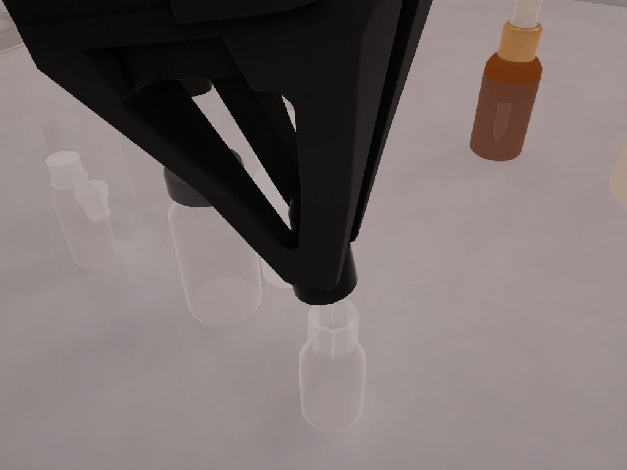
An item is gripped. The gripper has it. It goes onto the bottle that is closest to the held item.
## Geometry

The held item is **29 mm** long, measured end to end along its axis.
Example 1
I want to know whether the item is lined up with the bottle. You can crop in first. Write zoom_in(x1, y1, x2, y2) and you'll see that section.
zoom_in(260, 230, 390, 360)
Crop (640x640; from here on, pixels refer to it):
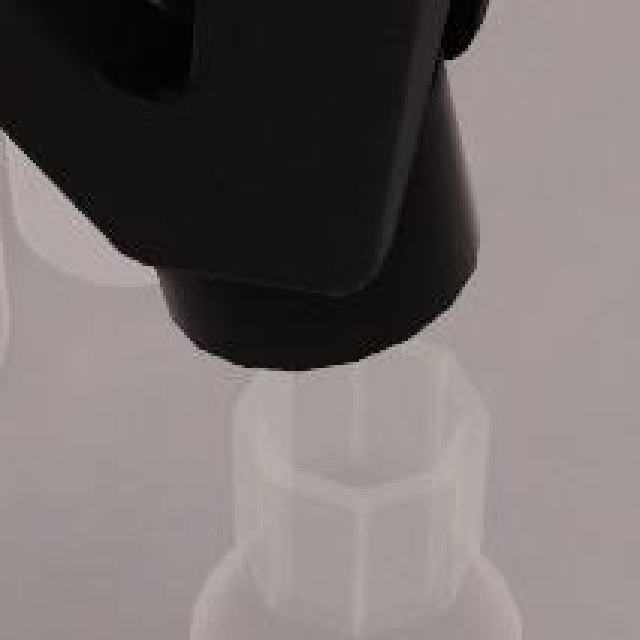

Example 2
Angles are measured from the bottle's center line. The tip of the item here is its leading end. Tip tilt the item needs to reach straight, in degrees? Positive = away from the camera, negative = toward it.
+3°

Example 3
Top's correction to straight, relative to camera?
3° toward the camera.

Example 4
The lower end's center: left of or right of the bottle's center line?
Left

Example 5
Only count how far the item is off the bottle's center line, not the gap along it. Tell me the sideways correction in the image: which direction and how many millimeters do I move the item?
Right, 2 mm

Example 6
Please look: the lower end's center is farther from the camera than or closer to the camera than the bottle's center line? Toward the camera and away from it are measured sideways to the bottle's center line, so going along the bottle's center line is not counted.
Farther

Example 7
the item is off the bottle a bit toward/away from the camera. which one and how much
away, 8 mm
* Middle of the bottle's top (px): [361, 411]
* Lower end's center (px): [321, 259]
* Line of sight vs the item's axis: 50°
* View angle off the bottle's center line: 43°
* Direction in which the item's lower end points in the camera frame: [0.20, 0.80, 0.56]
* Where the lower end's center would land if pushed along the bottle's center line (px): [321, 304]
